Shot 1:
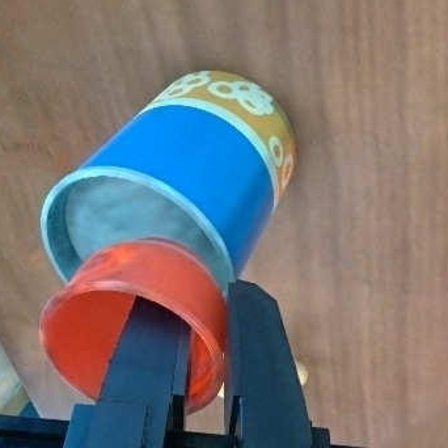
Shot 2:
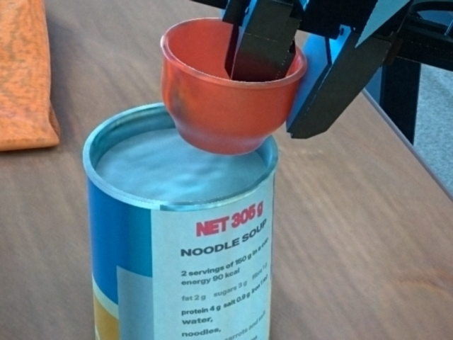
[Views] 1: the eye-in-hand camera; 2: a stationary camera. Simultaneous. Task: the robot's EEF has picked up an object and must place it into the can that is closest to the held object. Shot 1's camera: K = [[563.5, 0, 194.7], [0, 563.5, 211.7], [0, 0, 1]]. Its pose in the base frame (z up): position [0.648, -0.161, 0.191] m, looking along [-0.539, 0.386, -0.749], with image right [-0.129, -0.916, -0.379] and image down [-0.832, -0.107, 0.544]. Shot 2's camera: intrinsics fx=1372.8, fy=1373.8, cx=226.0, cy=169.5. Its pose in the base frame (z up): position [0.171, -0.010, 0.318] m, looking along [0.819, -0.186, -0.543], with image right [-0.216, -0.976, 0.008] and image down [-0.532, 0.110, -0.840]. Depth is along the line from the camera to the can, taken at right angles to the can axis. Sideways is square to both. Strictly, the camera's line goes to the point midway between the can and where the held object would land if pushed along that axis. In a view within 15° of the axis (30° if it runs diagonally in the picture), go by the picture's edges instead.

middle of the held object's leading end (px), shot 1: (164, 274)
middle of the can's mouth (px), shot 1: (131, 262)
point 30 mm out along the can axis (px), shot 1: (77, 332)
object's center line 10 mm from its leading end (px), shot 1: (154, 297)
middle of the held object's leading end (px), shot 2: (219, 136)
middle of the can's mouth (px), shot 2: (180, 149)
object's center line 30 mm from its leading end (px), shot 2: (233, 54)
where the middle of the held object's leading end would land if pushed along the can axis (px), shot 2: (219, 144)
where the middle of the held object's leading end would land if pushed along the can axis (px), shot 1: (169, 267)

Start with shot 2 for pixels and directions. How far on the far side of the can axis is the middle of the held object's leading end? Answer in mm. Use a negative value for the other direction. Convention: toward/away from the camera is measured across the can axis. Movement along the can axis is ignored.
3

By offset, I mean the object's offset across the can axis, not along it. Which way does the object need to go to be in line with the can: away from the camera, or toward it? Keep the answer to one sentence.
It needs to go toward the camera.

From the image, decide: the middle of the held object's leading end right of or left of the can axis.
right

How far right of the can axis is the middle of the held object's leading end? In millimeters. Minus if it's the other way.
13

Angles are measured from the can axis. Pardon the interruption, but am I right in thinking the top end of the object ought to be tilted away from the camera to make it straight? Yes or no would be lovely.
No

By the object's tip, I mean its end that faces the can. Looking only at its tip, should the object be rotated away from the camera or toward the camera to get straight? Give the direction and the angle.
Away from the camera, 2°

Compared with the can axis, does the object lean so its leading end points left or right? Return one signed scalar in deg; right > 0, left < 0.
-9

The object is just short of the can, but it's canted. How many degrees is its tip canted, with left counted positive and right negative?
+9°

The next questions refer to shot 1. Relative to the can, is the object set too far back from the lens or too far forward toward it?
Too far forward toward the lens, 8 mm.

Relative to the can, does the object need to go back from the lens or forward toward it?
Back from the lens, 8 mm.
